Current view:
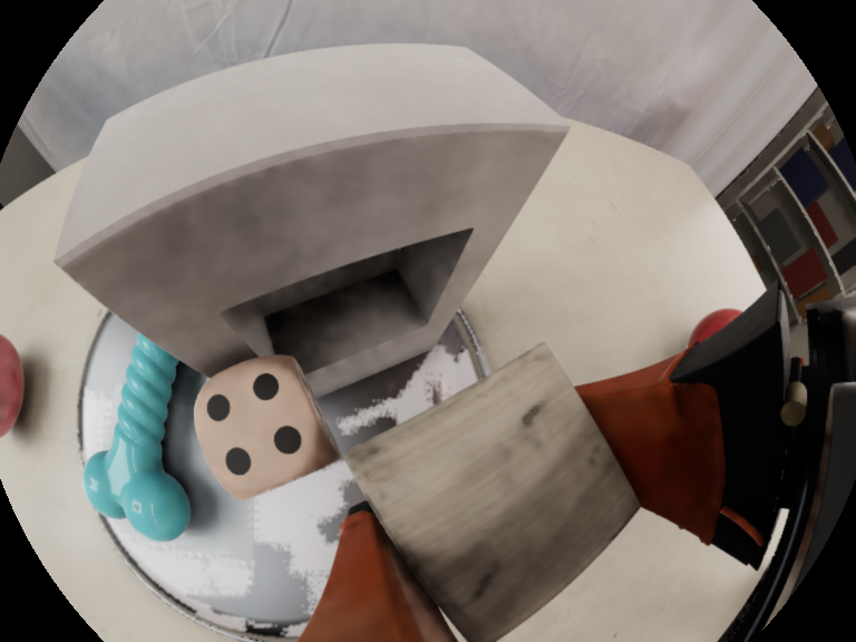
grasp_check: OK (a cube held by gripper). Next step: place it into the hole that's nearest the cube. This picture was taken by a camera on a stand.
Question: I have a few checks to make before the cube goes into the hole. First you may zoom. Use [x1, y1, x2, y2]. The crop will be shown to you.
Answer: [130, 152, 620, 642]
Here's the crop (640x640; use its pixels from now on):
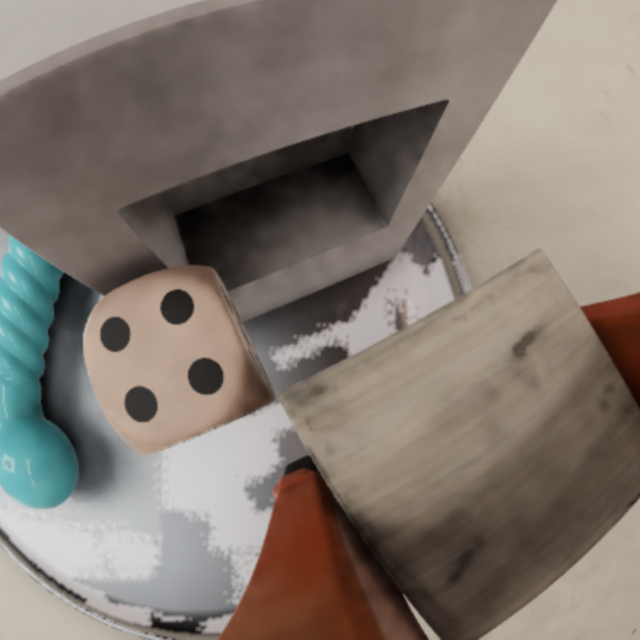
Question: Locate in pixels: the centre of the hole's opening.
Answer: (295, 221)
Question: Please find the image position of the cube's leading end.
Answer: (394, 343)
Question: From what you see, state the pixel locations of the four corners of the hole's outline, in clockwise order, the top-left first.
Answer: (115, 210), (450, 98), (387, 226), (202, 301)
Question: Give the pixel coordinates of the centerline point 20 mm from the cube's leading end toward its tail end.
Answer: (445, 428)
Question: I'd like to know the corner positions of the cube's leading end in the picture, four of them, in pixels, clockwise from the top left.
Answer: (275, 393), (542, 245), (449, 316), (289, 403)
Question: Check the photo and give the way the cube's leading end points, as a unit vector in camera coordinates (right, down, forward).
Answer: [-0.50, -0.81, 0.31]
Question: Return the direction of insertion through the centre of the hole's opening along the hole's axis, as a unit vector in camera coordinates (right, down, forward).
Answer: [-0.45, -0.85, 0.28]
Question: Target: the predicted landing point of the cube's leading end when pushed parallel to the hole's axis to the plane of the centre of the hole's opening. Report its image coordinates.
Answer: (333, 222)
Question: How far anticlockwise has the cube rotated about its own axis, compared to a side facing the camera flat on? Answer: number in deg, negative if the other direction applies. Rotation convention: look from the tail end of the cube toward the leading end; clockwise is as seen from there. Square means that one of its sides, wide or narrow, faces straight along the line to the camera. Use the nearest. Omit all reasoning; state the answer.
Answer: -15.4
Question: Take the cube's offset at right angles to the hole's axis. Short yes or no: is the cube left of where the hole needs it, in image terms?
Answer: No
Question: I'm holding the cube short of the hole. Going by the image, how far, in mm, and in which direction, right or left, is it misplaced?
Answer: 7 mm, right
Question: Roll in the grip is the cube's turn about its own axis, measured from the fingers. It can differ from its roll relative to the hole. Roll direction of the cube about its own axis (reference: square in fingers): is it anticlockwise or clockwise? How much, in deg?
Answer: 0.9° clockwise
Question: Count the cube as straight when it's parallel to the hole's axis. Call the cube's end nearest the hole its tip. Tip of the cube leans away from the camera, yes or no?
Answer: Yes
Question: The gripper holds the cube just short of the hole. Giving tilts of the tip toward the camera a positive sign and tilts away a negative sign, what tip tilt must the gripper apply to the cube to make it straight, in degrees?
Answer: +2.1°
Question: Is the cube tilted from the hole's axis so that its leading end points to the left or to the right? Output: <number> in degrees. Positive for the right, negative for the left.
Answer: -2.9
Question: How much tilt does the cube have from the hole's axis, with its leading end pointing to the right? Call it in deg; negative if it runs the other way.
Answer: -2.9
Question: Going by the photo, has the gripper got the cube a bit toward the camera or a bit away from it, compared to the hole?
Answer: A bit away from the camera, 10 mm.
